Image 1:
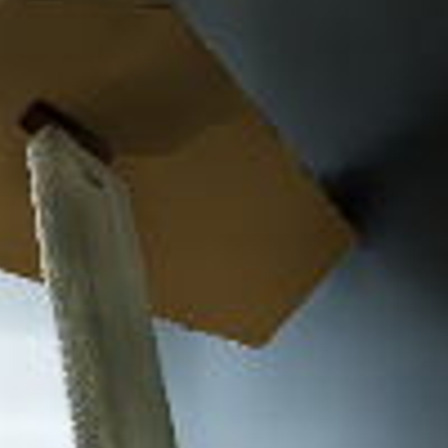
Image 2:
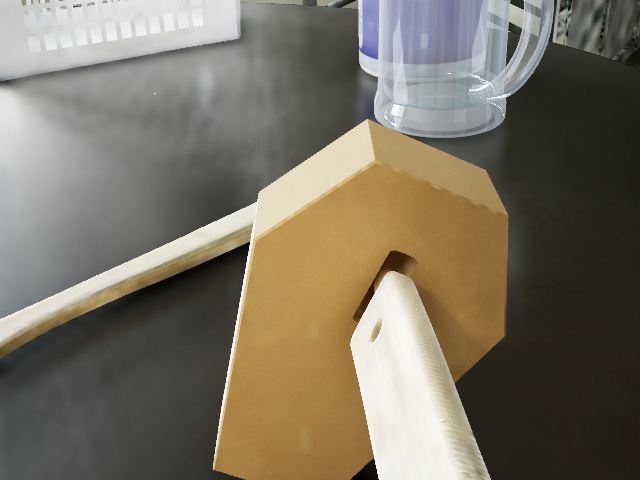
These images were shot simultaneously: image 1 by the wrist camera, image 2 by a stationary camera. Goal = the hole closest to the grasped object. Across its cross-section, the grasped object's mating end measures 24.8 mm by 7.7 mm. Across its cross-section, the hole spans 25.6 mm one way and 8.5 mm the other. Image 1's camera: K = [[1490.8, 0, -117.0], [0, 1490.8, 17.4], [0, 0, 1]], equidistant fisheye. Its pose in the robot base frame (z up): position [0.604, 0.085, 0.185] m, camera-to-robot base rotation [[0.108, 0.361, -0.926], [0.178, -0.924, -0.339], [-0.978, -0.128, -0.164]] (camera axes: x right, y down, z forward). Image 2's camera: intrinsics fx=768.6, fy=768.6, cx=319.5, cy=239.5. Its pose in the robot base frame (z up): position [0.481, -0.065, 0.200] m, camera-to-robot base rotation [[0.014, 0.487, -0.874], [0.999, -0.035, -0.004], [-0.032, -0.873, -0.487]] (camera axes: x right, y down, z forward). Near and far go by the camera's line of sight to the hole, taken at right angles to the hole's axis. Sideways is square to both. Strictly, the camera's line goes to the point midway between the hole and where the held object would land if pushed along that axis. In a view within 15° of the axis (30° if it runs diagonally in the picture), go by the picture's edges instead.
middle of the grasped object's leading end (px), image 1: (76, 161)
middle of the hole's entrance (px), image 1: (68, 137)
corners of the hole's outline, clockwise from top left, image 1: (37, 95), (120, 150), (98, 178), (14, 124)
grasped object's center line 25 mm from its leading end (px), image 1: (82, 208)
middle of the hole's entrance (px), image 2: (384, 290)
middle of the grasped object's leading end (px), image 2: (379, 308)
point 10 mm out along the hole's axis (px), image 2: (387, 310)
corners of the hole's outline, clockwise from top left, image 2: (391, 248), (419, 259), (377, 330), (350, 320)
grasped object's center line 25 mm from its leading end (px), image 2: (390, 350)
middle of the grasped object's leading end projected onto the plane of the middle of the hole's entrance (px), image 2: (377, 292)
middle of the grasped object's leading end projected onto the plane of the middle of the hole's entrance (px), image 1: (68, 145)
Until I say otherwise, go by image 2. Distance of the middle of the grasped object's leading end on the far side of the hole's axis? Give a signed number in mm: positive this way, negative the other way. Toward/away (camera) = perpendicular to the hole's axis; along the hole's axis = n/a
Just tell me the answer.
0.3
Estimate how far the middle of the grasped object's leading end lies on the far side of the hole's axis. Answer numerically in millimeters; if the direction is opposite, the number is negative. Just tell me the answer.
0.3
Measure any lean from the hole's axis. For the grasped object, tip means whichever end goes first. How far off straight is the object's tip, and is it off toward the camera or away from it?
11°, away from the camera
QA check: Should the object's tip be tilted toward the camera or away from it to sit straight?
The tip should be tilted 11° toward the camera.
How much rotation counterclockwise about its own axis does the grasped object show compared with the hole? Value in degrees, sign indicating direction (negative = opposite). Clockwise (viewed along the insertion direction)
-2
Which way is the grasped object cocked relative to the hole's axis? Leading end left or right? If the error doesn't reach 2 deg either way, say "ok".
left
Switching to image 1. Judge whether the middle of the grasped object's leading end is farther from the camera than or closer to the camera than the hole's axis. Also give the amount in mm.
1.9 mm farther
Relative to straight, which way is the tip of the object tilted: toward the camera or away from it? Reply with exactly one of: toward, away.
away
